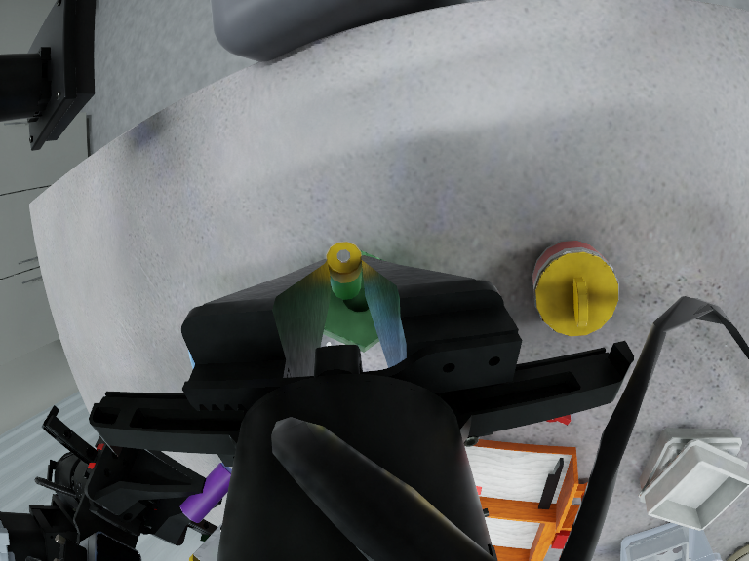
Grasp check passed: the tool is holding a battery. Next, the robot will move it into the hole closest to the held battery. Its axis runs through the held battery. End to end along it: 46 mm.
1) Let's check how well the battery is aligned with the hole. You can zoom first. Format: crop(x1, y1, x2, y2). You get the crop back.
crop(280, 230, 390, 340)
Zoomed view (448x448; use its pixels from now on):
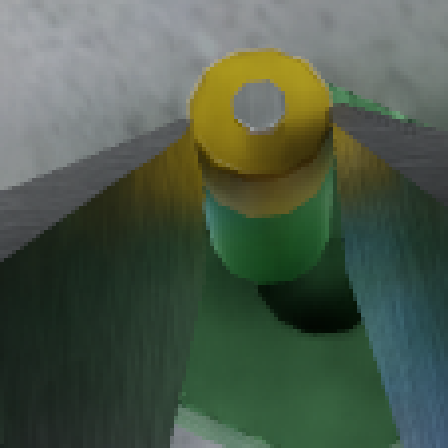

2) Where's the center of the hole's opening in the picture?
(322, 267)

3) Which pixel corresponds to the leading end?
(270, 229)

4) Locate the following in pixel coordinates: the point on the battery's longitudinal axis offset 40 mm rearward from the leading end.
(260, 124)

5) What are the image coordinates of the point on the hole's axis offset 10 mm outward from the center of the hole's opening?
(323, 247)

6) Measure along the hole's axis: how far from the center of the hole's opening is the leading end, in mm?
2.1 mm

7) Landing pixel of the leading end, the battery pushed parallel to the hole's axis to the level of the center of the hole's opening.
(270, 233)

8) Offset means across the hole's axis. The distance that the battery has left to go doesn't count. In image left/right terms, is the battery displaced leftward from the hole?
Yes

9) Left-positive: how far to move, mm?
-7.3 mm

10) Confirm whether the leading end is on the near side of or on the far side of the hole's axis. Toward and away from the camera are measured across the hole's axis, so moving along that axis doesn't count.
Far side

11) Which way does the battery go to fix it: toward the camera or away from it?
Toward the camera, 5.1 mm.

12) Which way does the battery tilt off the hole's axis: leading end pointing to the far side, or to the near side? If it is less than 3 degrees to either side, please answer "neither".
neither

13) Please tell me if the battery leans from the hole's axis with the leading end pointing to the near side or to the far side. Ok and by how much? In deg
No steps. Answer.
Near side, 1 degree
